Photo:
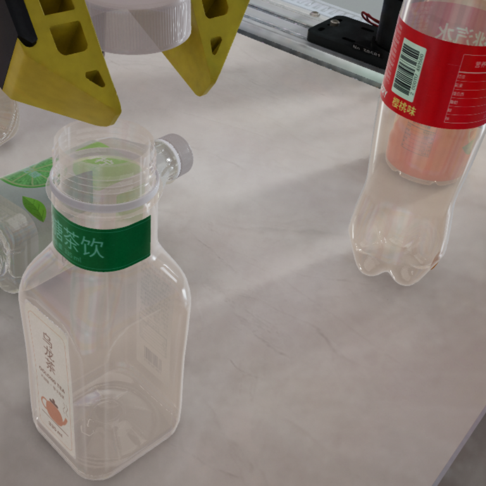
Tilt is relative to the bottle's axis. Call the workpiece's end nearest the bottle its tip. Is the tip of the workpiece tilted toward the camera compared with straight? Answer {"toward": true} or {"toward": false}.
{"toward": false}
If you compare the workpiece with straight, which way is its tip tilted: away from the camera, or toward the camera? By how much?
Away from the camera, 2 degrees
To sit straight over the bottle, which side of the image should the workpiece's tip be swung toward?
Left
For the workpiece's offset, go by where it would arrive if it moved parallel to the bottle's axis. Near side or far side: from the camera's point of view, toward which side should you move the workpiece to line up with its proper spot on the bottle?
Near side
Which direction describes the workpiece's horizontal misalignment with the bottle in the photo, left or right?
Right
